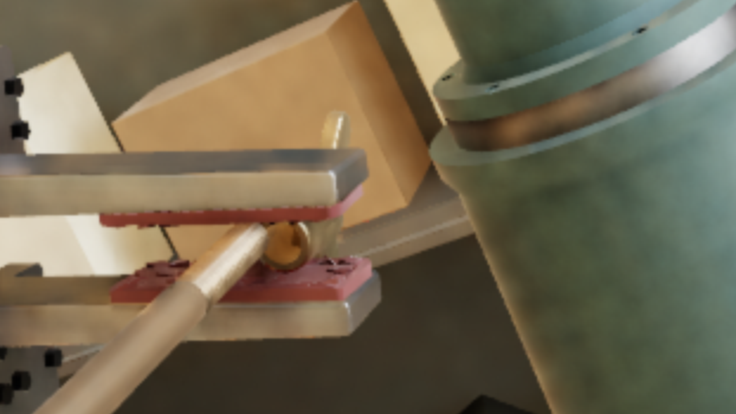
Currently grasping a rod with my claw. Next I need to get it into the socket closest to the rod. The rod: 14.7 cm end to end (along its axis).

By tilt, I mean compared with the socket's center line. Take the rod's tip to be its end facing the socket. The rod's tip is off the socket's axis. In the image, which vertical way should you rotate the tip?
Down
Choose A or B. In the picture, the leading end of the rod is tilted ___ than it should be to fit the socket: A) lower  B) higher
B
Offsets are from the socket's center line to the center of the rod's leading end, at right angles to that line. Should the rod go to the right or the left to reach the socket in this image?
The right
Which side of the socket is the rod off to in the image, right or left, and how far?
Left, 4.6 mm
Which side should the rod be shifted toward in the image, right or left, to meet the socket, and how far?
Right, 4.6 mm
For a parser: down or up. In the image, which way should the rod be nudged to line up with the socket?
down
